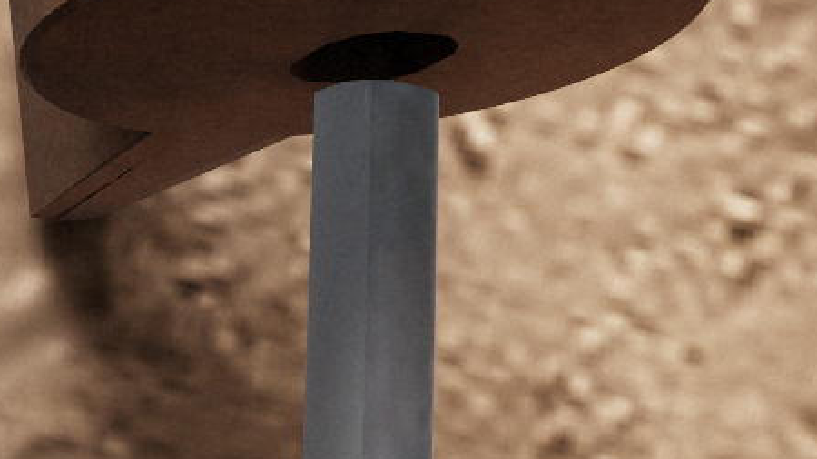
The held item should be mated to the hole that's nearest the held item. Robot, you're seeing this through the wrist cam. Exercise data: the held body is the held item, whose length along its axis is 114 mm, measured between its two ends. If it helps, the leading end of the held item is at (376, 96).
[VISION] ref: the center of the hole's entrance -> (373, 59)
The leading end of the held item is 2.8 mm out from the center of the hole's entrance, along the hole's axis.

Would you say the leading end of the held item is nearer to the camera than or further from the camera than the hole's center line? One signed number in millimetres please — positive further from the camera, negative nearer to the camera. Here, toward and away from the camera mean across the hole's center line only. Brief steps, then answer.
Leading end at (376, 96), hole at (373, 59)
Gap along the axis ≈ 2.8 mm
Pushed straight in, it lands at (372, 69)
Its miss has a component of 9.4 px further from the camera
Scale that way ≈ 2.8 px/mm
Offset = 9.4 / 2.8 = 3.4 mm
Final answer: 3.4
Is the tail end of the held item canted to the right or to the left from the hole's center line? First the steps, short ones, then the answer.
Leading end at (376, 96)
30 mm back along its center line: (368, 402)
If it were straight, that would be at (416, 399)
The difference has a component of 47.9 px to the left
At about 10.39 px/mm, that's 47.9 / 10.39 = 4.6 mm
Its tail end leans asin(4.6 / 30) = 9° that way, so its leading end points to the right
Final answer: Left
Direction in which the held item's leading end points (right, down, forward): [0.02, -0.99, 0.11]
